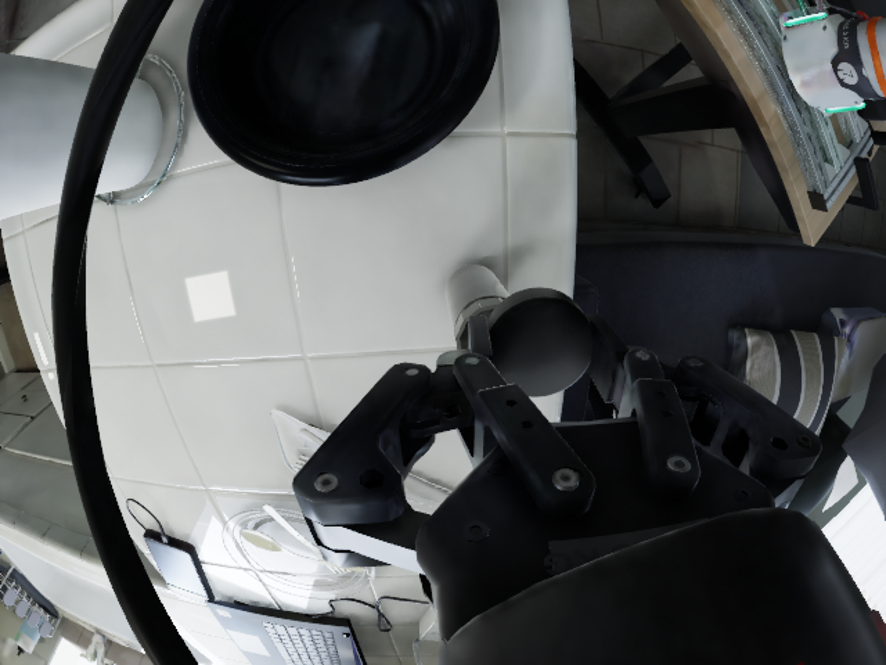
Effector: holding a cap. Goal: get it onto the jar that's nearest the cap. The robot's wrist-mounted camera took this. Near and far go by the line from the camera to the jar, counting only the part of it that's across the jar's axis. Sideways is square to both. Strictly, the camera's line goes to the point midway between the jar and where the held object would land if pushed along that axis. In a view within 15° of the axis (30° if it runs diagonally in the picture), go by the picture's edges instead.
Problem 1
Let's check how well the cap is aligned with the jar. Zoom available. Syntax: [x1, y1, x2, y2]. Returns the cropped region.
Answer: [420, 210, 630, 420]
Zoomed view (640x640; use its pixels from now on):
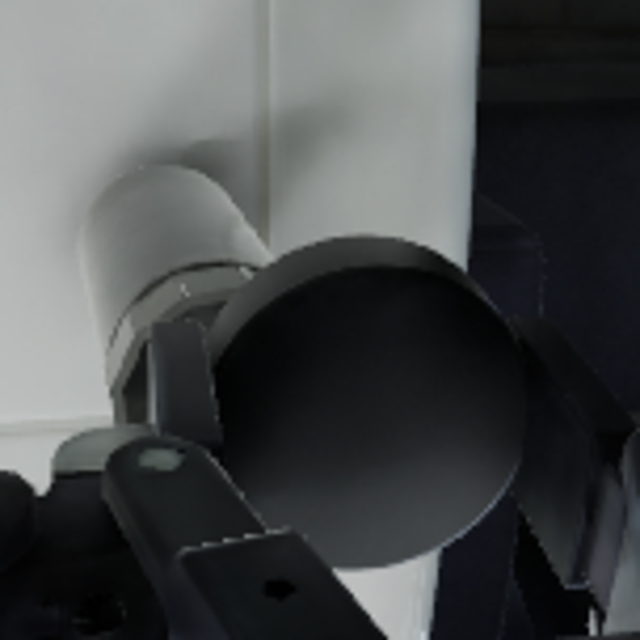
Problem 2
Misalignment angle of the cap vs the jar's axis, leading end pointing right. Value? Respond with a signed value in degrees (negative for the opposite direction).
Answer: 7
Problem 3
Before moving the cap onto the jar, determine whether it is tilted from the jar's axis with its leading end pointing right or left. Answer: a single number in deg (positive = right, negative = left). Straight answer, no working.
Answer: 7
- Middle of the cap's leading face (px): (354, 387)
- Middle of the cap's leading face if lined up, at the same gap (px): (265, 482)
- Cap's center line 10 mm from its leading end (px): (367, 421)
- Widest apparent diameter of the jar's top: 238 px
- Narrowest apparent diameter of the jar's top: 212 px
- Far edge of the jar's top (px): (281, 490)
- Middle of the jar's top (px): (229, 400)
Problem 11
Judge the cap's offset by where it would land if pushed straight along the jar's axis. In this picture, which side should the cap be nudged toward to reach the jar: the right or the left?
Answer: It should be nudged toward the left.
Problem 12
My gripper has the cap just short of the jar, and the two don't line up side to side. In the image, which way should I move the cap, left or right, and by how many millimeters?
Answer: Left, 17.6 mm
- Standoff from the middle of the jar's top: 28.5 mm
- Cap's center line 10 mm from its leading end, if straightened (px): (374, 418)
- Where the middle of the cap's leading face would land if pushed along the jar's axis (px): (306, 316)
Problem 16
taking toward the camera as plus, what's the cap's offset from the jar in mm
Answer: +6.4 mm
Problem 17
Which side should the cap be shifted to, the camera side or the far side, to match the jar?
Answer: The far side, 6.4 mm.
